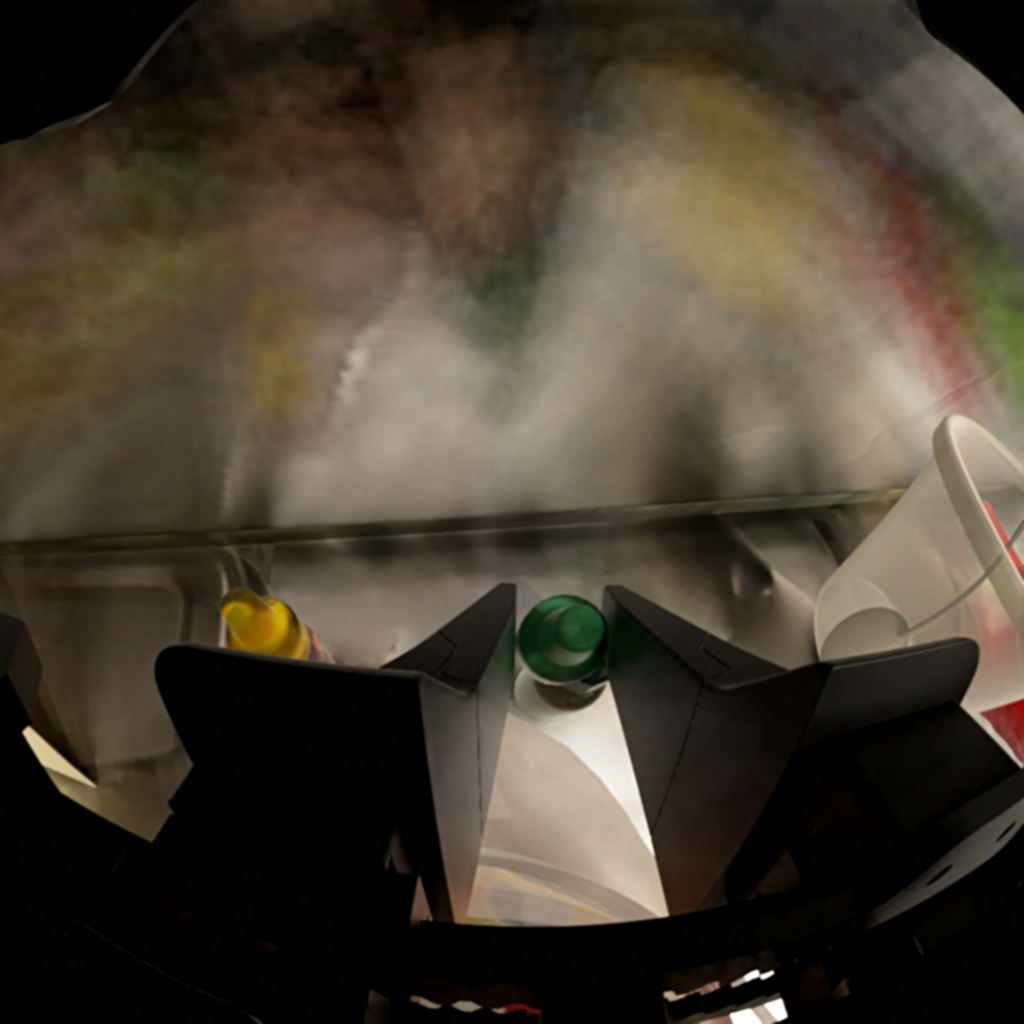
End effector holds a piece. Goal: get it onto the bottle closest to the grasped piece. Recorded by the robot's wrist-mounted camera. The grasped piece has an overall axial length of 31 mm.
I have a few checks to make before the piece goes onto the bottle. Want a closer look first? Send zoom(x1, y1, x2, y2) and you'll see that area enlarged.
zoom(420, 540, 660, 780)
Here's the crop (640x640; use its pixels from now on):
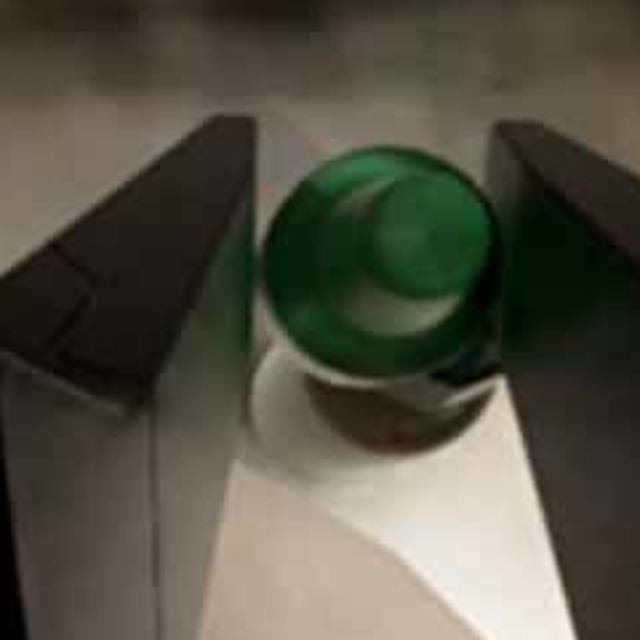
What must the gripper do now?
Tilt the piece's back end 8 degrees right and 11 degrees up in the image, pivoting on its leading end. Move the piece 10.8 mm right and 1.1 mm down in the image. Then slide it straight on.
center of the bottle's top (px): (457, 311)
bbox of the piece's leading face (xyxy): [253, 167, 476, 386]
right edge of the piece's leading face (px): (477, 276)
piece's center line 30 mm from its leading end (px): (405, 228)
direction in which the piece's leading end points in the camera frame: [0.01, 0.38, 0.92]
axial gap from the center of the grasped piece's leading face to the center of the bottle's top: 7.5 mm
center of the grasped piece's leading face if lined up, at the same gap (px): (480, 289)
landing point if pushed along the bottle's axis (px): (348, 299)
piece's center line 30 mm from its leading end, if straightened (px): (461, 147)
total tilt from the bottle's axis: 14 degrees
